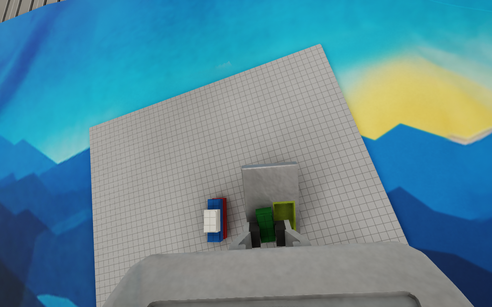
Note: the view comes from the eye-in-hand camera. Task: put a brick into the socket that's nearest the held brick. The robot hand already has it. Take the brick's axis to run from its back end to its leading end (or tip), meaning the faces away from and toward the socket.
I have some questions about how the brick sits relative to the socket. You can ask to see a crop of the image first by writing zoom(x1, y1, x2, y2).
zoom(210, 170, 320, 280)
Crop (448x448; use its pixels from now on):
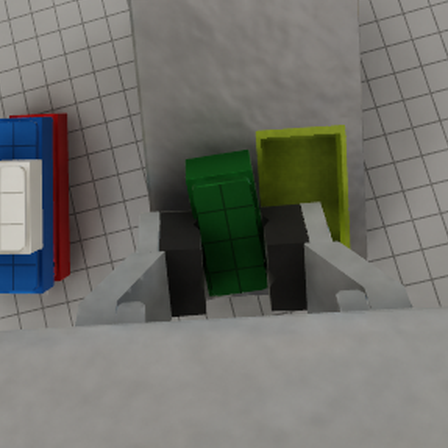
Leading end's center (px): (227, 211)
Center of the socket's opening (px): (304, 200)
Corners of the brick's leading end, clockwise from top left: (184, 159), (248, 149), (269, 262), (207, 271)
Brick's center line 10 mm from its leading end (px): (230, 235)
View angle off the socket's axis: 33°
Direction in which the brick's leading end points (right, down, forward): [0.04, -0.22, 0.97]
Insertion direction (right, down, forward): [0.04, -0.23, 0.97]
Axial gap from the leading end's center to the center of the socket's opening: 1.5 mm
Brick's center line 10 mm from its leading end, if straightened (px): (230, 235)
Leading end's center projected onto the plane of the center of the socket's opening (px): (227, 208)
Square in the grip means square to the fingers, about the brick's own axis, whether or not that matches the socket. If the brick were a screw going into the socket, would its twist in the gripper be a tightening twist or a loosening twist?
It would be a loosening twist of 6 degrees.
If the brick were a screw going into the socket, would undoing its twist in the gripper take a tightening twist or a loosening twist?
It would take a tightening twist of 6 degrees.
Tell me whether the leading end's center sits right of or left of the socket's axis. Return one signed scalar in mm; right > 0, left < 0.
-19.1
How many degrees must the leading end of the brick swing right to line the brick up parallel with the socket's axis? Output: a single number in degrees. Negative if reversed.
0
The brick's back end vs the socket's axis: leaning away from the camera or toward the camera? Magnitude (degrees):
0°
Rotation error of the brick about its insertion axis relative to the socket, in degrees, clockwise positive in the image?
-6
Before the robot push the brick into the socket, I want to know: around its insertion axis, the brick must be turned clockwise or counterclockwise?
Clockwise
